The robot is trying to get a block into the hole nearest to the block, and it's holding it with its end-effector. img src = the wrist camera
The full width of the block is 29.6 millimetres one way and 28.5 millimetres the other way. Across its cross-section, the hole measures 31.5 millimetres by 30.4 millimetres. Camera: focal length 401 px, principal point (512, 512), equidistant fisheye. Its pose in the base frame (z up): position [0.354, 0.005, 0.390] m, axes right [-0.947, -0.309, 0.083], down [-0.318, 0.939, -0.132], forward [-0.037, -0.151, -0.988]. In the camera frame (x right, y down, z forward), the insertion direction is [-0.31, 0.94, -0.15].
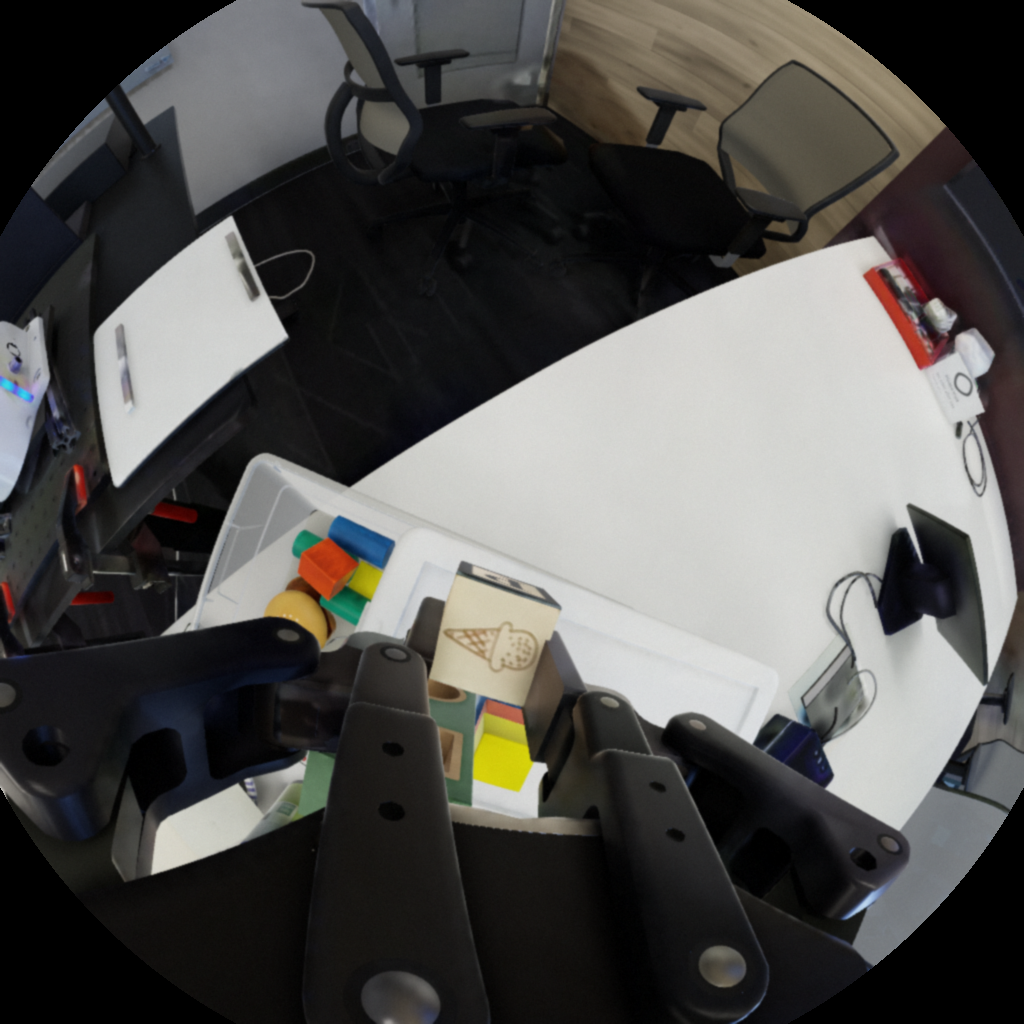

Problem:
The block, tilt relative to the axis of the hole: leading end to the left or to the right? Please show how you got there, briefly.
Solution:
Leading end at (472, 674)
30 mm back along its center line: (506, 584)
If it were straight, that would be at (503, 582)
The difference has a component of 2.8 px to the right
At about 3.38 px/mm, that's 2.8 / 3.38 = 0.8 mm
Its back end leans asin(0.8 / 30) = 2° that way, so its leading end points to the left
Final answer: Left
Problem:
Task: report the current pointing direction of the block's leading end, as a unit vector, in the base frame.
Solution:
[0.03, 0.99, -0.10]
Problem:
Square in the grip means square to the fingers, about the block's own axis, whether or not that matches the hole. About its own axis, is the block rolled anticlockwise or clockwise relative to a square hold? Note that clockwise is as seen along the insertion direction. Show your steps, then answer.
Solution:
Across its leading end, its midline runs from (426, 659) to (518, 688)
Square in the fingers, that would run from (426, 660) to (518, 688)
So it's rolled about 2° clockwise
Final answer: Clockwise
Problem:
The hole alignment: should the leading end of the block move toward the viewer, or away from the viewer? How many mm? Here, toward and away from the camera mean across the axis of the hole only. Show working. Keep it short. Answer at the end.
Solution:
Leading end at (472, 674), hole at (407, 737)
Gap along the axis ≈ 31.5 mm
Pushed straight in, it lands at (444, 760)
Its miss has a component of 10.2 px toward the viewer
Scale that way ≈ 1.32 px/mm
Offset = 10.2 / 1.32 = 7.7 mm
Final answer: Away, 7.7 mm
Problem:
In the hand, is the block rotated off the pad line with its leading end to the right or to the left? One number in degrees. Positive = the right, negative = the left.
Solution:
-3
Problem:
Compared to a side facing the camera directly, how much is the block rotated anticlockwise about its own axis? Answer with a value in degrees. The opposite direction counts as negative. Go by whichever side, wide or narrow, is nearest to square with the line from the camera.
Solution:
7
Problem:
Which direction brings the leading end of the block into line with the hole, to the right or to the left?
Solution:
Left
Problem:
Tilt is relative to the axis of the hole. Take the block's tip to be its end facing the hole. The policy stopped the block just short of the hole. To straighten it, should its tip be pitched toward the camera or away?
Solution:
Its tip should be pitched toward the camera.
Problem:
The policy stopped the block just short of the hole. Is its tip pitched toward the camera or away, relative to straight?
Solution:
Its tip is pitched away from the camera.
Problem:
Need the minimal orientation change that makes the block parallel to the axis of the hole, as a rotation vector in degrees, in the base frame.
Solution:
[6, 0, 1]
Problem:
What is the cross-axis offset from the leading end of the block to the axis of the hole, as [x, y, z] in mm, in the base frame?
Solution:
[13.4, 0.0, -7.9]
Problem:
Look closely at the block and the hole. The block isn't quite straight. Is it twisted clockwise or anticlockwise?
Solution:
anticlockwise
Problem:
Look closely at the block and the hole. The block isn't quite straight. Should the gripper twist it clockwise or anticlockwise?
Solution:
clockwise
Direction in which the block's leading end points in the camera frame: [-0.34, 0.94, -0.05]
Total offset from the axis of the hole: 15.6 mm
